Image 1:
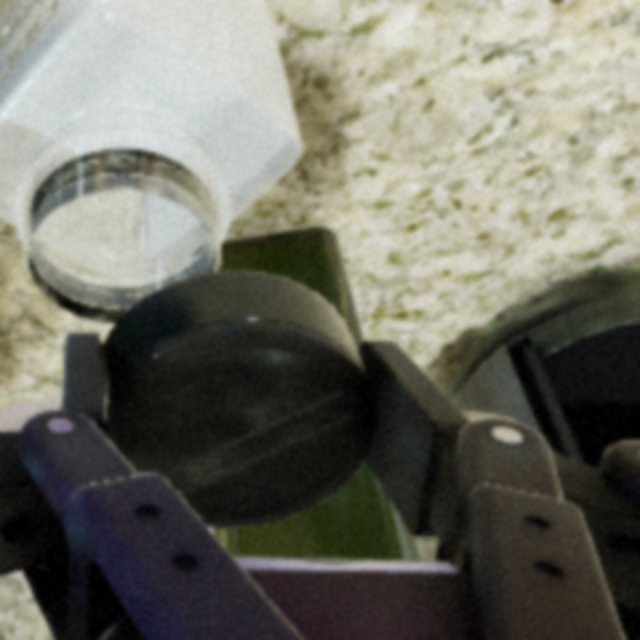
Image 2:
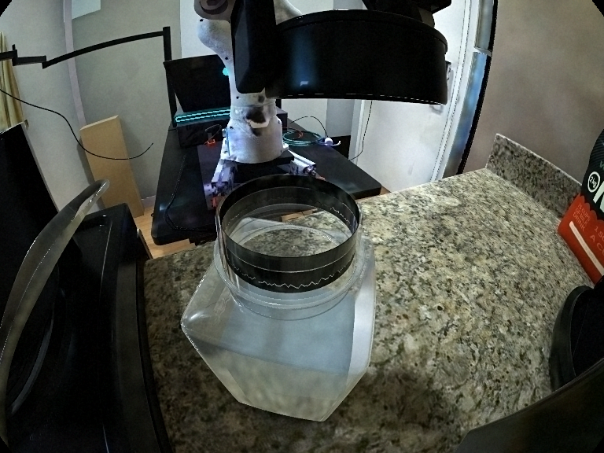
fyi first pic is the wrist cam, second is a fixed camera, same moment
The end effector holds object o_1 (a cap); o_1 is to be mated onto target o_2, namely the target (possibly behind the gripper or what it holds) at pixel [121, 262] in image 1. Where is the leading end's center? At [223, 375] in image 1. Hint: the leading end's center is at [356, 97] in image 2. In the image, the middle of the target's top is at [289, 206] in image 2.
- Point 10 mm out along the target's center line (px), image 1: [121, 292]
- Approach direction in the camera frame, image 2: [-0.03, 0.78, 0.62]
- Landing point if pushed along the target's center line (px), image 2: [344, 192]
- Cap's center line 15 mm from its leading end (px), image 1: [232, 425]

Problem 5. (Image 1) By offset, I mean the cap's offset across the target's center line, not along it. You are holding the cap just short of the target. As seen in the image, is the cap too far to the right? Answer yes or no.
Yes

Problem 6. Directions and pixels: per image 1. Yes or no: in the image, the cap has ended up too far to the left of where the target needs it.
No
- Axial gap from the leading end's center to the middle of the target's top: 34.5 mm
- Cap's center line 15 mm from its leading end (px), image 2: [355, 51]
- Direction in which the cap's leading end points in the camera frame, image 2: [0.03, 0.89, 0.46]
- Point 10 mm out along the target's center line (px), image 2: [289, 179]
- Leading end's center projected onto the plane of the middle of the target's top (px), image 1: [211, 261]

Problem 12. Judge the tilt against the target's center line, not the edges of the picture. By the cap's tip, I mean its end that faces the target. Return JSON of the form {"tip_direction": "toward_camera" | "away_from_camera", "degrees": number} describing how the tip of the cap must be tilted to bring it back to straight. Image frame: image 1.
{"tip_direction": "toward_camera", "degrees": 11}

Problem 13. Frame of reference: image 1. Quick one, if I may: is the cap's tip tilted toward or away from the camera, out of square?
Away

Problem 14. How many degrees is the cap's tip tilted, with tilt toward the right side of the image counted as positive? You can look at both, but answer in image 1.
-3°

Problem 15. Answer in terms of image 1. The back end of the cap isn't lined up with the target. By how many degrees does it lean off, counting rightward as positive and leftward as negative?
+3°
